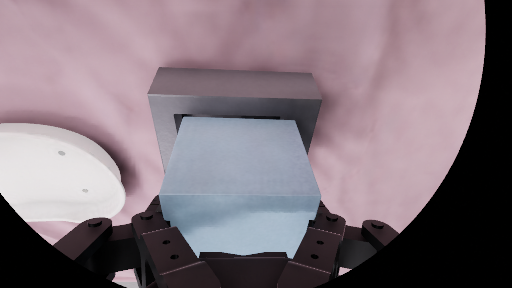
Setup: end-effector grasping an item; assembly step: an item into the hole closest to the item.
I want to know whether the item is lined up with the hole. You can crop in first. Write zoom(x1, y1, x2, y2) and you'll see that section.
zoom(100, 30, 320, 250)
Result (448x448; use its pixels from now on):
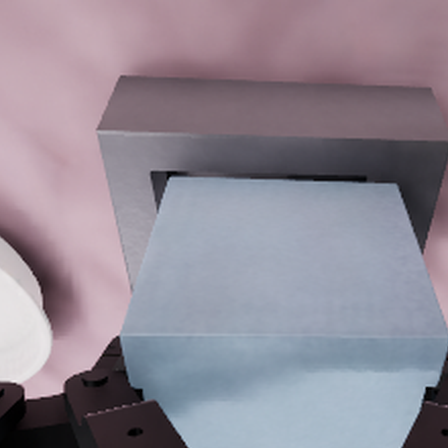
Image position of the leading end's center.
(281, 270)
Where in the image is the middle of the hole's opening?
(266, 257)
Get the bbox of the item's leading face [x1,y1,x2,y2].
[169, 174, 397, 345]
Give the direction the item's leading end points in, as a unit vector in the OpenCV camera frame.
[-0.06, -0.56, 0.83]
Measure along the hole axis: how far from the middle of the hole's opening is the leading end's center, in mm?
6 mm
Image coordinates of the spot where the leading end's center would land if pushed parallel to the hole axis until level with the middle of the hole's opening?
(281, 257)
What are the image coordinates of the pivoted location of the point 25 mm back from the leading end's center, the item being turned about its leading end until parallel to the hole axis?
(281, 327)
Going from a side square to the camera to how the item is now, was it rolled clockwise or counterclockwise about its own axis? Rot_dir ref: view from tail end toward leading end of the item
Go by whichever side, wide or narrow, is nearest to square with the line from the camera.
clockwise
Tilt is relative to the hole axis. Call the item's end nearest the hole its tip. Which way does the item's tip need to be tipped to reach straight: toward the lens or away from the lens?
Toward the lens, by 8.0°.
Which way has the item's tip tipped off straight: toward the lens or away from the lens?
Away from the lens, by 8.0°.
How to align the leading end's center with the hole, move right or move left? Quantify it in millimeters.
5 mm left
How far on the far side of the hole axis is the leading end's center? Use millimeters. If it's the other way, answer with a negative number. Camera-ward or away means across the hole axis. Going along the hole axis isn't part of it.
0
